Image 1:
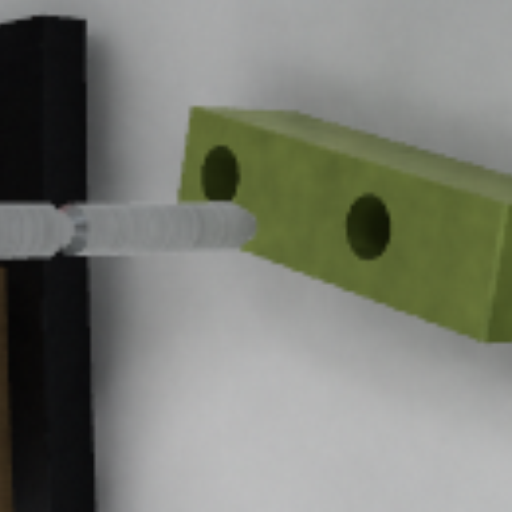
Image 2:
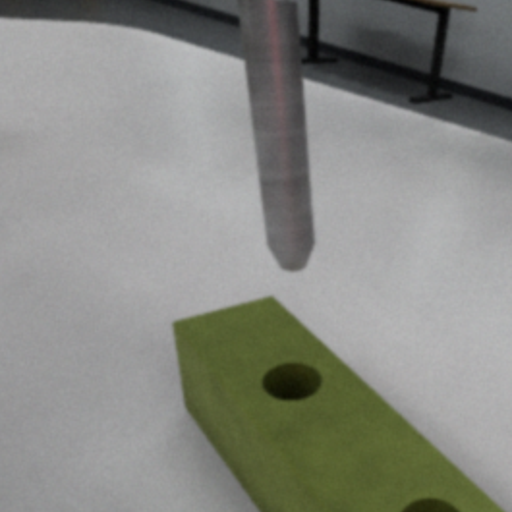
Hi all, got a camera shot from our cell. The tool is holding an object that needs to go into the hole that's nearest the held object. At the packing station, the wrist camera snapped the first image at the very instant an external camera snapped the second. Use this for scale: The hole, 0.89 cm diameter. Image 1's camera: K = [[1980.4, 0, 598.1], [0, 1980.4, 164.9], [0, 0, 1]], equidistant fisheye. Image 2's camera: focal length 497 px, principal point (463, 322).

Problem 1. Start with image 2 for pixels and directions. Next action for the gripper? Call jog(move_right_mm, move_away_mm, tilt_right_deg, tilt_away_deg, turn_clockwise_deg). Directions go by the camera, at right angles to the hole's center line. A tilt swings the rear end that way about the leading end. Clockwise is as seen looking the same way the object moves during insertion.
jog(0.0, 0.2, 5, -7, 0)
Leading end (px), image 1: (248, 226)
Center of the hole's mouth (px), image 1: (368, 227)
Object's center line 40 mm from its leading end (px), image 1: (8, 231)
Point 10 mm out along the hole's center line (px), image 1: (311, 227)
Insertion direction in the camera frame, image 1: [0.65, 0.02, 0.76]
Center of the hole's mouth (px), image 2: (292, 380)
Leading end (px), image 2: (293, 267)
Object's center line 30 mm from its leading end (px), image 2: (268, 5)
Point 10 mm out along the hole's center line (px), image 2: (293, 329)
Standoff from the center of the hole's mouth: 20 mm
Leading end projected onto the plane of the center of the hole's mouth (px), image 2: (292, 381)
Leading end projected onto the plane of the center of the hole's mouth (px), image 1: (367, 226)

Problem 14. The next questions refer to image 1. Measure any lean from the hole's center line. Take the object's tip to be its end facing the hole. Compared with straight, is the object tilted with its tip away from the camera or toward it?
It's tilted with its tip away from the camera.

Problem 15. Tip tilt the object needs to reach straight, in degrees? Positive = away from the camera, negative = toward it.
-8.6°
